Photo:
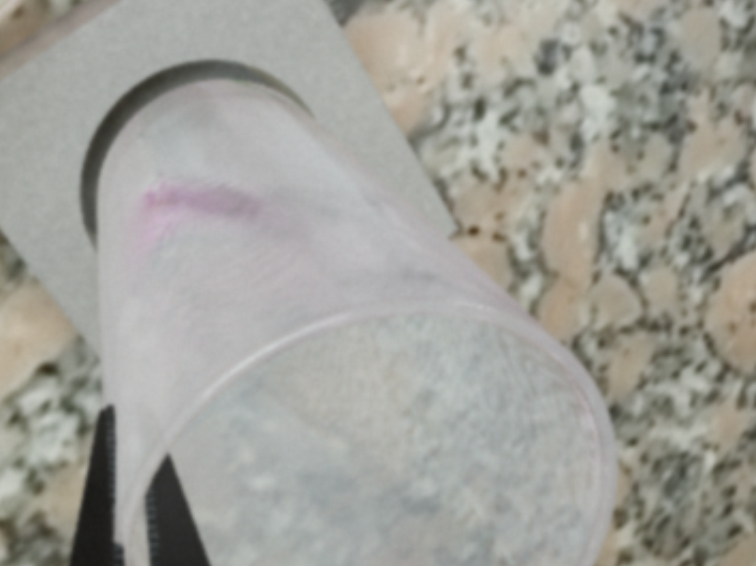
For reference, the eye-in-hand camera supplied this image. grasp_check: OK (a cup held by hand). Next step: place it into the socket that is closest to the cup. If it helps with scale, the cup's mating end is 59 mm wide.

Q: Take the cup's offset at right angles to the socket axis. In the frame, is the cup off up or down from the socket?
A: up
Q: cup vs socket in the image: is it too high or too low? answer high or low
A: high
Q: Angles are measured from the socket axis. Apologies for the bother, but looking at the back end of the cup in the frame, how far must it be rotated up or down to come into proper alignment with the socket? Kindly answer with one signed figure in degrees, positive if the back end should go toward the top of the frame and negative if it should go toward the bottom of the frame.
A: +9°
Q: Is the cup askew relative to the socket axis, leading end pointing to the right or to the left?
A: right
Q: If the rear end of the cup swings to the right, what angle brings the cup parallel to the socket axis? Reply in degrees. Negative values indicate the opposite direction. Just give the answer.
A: +3
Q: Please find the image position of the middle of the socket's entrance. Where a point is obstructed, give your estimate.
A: (209, 187)
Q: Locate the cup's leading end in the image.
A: (215, 189)
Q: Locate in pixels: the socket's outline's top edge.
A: (208, 59)
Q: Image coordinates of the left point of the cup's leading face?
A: (97, 195)
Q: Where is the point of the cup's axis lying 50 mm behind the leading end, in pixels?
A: (265, 293)
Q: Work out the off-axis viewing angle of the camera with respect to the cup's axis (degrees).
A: 25°
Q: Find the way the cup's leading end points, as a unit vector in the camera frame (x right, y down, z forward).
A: [-0.23, -0.31, 0.92]
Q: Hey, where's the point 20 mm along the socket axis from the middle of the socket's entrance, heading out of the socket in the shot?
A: (230, 208)
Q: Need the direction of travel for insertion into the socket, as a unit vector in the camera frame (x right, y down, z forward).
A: [-0.28, -0.16, 0.95]
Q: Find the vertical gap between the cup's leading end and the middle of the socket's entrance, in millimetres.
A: 5.3 mm
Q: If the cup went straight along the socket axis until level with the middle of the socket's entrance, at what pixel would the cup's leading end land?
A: (210, 184)
